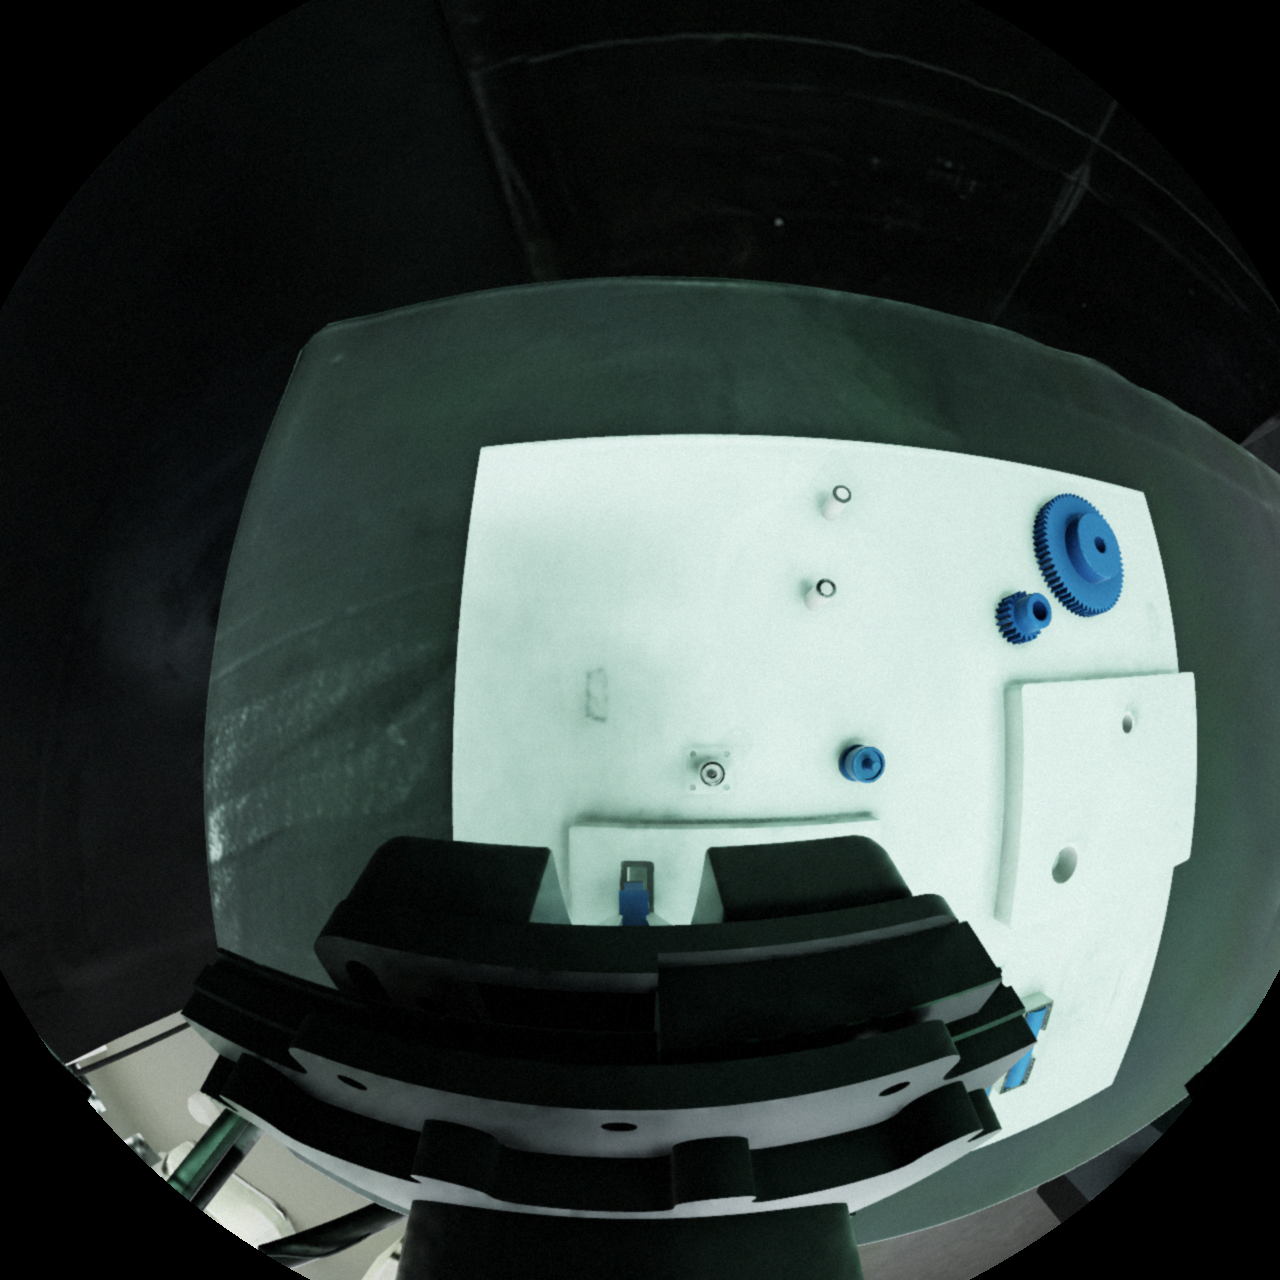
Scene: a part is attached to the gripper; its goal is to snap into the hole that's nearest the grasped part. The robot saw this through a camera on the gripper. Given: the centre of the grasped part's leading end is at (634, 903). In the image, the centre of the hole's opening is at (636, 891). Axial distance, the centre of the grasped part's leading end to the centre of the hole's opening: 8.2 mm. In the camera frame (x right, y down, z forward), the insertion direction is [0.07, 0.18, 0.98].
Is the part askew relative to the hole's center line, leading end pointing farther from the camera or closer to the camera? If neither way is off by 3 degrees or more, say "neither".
Closer

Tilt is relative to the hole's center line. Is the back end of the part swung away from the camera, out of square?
Yes

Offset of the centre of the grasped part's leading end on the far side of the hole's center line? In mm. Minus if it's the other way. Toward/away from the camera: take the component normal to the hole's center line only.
2

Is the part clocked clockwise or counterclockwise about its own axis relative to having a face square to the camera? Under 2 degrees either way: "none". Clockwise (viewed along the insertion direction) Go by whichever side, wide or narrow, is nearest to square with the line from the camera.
none

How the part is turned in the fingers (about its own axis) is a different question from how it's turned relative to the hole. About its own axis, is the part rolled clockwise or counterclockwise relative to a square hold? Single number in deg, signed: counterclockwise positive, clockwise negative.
0.8

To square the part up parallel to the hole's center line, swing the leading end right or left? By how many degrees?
6.6 degrees right

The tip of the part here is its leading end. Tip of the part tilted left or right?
Left
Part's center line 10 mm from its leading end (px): (634, 917)
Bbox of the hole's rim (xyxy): [626, 866, 647, 915]
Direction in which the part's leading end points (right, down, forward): [-0.01, 0.04, 1.00]
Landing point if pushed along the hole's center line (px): (636, 896)
